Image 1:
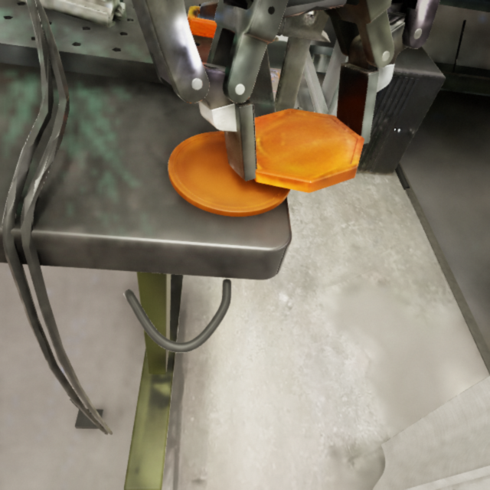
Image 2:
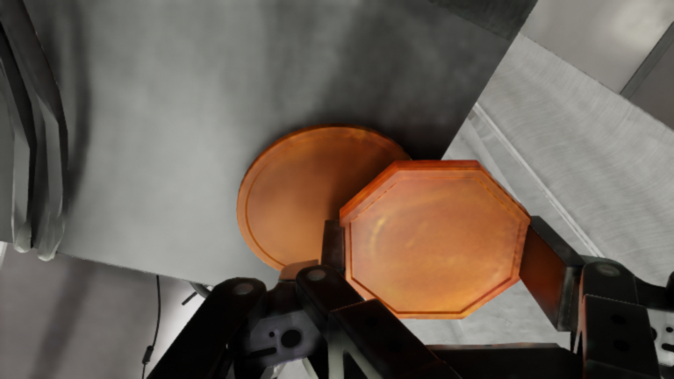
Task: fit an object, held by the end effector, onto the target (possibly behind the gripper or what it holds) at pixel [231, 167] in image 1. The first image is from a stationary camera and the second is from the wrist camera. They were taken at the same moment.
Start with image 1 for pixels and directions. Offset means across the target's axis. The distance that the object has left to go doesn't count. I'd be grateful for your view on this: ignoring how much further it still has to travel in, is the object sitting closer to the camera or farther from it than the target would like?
farther

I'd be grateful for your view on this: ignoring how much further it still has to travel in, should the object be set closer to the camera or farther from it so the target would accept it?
closer

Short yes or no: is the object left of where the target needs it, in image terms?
No

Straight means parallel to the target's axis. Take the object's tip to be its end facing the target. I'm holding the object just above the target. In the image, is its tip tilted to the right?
Yes

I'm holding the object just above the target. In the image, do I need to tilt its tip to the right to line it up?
No
